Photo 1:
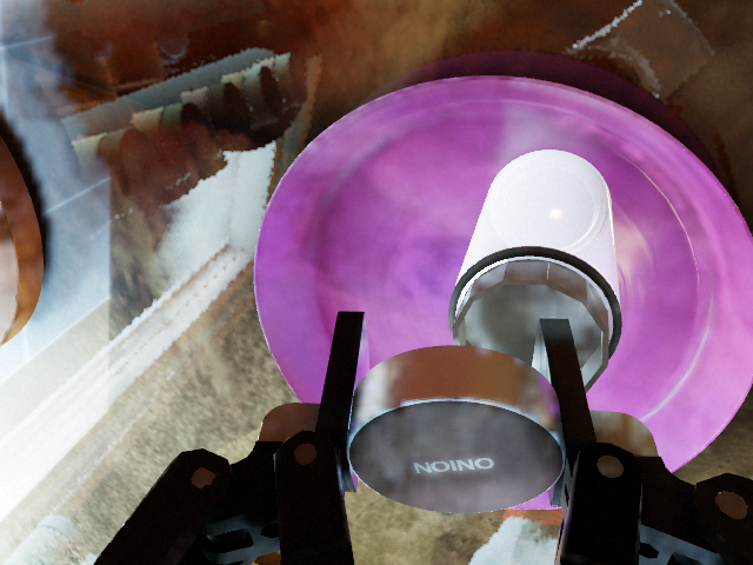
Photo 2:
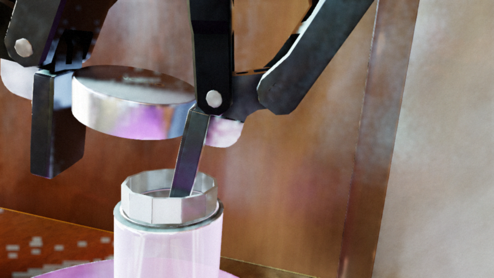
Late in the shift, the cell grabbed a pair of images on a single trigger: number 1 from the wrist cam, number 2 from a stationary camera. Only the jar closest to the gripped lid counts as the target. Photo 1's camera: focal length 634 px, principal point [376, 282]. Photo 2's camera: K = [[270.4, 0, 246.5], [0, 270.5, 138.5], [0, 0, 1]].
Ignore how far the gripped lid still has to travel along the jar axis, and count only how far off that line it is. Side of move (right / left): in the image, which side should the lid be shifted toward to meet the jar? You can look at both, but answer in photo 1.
Right
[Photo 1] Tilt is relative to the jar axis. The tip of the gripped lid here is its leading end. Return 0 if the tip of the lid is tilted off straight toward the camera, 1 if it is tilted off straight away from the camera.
0
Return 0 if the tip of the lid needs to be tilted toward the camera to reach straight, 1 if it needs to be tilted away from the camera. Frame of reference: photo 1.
1
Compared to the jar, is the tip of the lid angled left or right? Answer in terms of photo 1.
Left.
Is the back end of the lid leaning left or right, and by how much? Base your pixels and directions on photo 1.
Right, 11°
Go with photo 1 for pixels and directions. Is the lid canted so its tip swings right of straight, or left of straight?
Left
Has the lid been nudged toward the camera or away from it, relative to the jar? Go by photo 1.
Away from it
